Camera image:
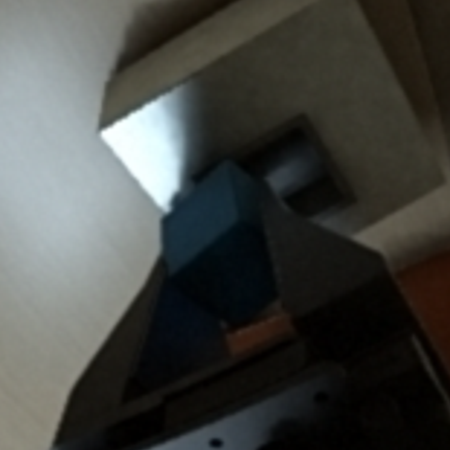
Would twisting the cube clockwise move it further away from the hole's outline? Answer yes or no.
No

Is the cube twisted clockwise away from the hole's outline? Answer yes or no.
No

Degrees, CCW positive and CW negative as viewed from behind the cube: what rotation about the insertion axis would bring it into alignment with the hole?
-14°

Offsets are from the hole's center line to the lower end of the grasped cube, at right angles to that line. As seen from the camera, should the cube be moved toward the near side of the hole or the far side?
near

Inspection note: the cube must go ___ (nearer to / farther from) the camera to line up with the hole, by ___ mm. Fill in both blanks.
Nearer to, 2.9 mm

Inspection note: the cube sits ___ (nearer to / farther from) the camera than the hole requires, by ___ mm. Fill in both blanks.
Farther from, 2.9 mm

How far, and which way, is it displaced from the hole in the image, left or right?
16.9 mm left

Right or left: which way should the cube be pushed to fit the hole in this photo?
It should be pushed to the right.

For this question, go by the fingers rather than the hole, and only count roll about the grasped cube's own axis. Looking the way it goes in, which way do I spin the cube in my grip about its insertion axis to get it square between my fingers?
Clockwise

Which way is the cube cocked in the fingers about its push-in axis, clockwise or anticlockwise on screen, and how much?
anticlockwise, 14°

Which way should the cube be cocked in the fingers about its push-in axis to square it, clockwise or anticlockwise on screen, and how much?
clockwise, 14°
